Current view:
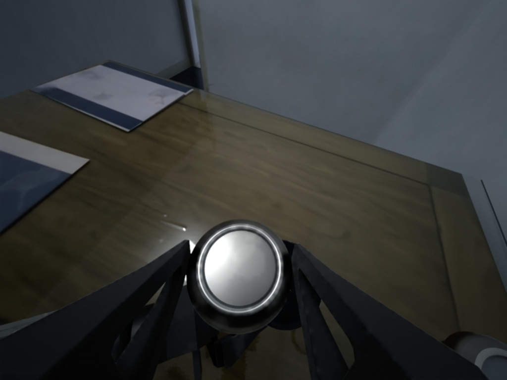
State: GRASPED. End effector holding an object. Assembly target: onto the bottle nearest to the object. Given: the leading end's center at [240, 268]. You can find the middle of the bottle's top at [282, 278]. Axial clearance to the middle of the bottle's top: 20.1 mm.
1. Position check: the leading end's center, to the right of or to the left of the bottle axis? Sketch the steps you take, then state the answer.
Leading end at [240, 268], bottle at [282, 278]
Gap along the axis ≈ 20.1 mm
Pushed straight on, it lands at [240, 274]
Its miss has a component of 42.1 px left
Scale that way ≈ 1.37 px/mm
Offset = 42.1 / 1.37 = 30.7 mm
So: left
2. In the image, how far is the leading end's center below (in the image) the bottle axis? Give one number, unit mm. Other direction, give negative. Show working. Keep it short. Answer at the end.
Leading end at [240, 268], bottle at [282, 278]
Gap along the axis ≈ 20.1 mm
Pushed straight on, it lands at [240, 274]
Its miss has a component of 3.6 px toward the top of the picture
Scale that way ≈ 1.52 px/mm
Offset = 3.6 / 1.52 = 2.4 mm
So: -2.4
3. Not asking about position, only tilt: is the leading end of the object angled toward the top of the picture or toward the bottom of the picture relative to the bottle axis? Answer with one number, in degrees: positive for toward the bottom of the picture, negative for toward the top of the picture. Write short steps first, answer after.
Leading end at [240, 268]
10 mm back along its center line: [240, 264]
If it were straight, that would be at [240, 264]
The difference has a component of 0.2 px toward the top of the picture
At about 1.82 px/mm, that's 0.2 / 1.82 = 0.1 mm
Its back end leans asin(0.1 / 10) = 1° that way, so its leading end points toward the bottom of the picture
So: 1
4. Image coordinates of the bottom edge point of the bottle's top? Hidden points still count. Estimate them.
[286, 331]
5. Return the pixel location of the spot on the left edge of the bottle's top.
[241, 278]
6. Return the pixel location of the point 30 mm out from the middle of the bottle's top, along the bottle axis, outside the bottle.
[292, 270]
